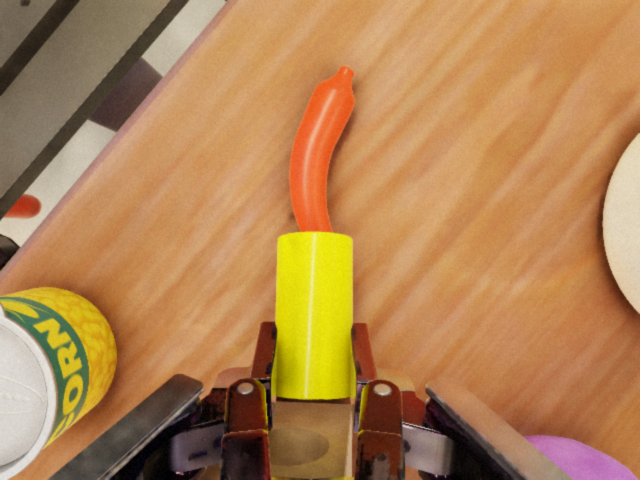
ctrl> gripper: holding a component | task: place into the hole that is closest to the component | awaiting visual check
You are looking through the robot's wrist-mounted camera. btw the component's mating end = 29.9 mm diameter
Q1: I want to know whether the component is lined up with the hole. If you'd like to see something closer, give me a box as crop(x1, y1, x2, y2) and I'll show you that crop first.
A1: crop(150, 110, 520, 480)
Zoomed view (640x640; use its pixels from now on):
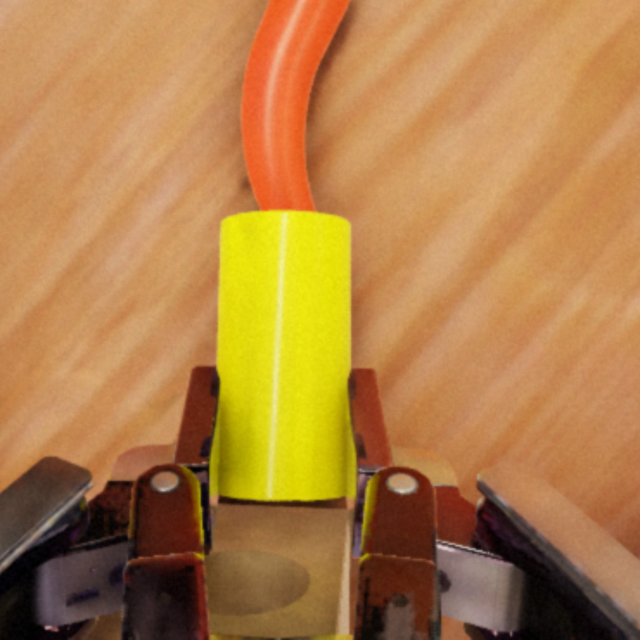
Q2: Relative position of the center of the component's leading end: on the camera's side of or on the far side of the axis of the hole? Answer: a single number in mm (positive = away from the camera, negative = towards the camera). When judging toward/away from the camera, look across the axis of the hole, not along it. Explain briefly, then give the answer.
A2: Leading end at [282, 492], hole at [239, 580]
Gap along the axis ≈ 19.5 mm
Pushed straight in, it lands at [281, 580]
Its miss has a component of 1.1 px towards the camera
Scale that way ≈ 2.1 px/mm
Offset = 1.1 / 2.1 = 0.5 mm
=> -0.5
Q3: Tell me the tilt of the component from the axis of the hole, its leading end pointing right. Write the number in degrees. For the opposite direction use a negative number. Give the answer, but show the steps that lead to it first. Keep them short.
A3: Leading end at [282, 492]
50 mm back along its center line: [284, 263]
If it were straight, that would be at [282, 261]
The difference has a component of 3.4 px right
At about 4.52 px/mm, that's 3.4 / 4.52 = 0.8 mm
Its tail end leans asin(0.8 / 50) = 1° that way, so its leading end points left
=> -1
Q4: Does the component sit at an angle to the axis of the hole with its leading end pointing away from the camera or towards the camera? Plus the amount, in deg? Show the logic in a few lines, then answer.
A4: If it were straight, the component would be seen about 70° from end-on
It's seen about 83° from end-on
Its tail end leans 83 - 70 = 13° away from the camera, so its leading end points towards the camera
=> Towards, 13 deg
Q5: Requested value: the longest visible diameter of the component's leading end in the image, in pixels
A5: 137 px
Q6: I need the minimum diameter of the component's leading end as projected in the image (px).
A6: 17 px
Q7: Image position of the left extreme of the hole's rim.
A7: [167, 581]
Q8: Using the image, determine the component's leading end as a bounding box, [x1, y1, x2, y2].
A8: [213, 483, 350, 501]
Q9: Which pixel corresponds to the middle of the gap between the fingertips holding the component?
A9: [283, 401]
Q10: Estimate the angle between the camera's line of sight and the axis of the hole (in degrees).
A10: 65 deg
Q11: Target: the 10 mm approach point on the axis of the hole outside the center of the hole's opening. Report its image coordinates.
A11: [239, 534]
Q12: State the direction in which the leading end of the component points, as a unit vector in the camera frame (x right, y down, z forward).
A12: [-0.01, 0.98, -0.19]
